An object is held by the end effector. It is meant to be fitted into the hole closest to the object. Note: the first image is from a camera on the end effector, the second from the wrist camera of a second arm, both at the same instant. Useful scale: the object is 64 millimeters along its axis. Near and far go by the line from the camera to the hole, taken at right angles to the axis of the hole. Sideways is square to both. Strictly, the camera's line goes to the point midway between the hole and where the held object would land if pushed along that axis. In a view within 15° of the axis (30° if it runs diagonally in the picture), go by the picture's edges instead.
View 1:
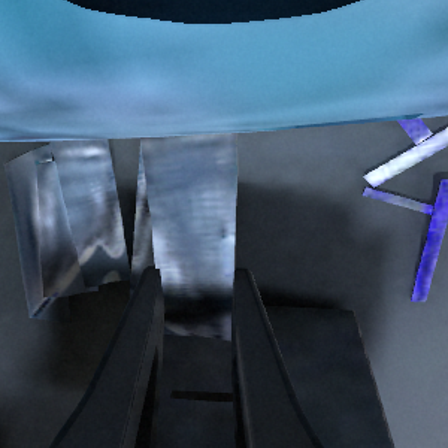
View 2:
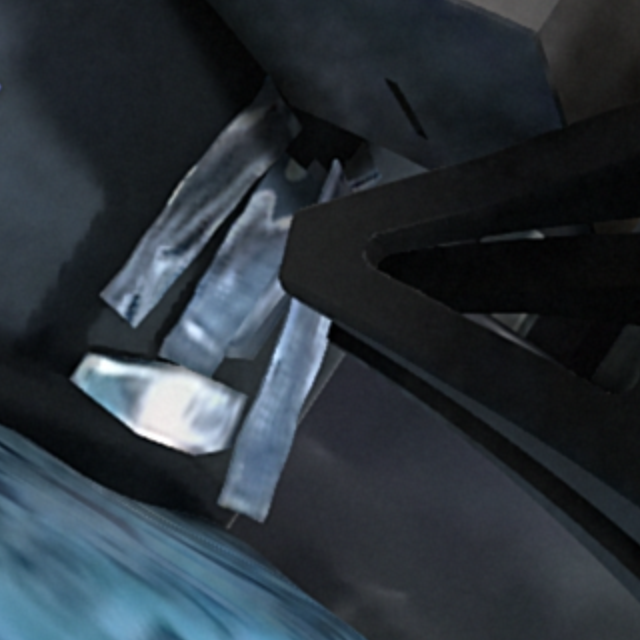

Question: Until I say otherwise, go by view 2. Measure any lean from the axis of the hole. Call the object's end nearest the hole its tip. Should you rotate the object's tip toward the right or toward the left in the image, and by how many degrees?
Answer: Toward the right, 13.6°

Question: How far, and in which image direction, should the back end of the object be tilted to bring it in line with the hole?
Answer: 13.6° to the left

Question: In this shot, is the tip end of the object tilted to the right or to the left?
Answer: It's tilted to the left.

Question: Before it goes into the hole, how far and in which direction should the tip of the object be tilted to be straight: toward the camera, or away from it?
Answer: 9.3° toward the camera

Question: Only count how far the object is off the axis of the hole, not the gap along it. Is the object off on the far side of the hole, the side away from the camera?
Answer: Yes

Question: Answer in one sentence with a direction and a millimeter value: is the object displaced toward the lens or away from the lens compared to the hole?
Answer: It is displaced 2.3 mm away from the lens.

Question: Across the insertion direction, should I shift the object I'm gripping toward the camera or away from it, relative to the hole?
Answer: I should shift it toward the camera.
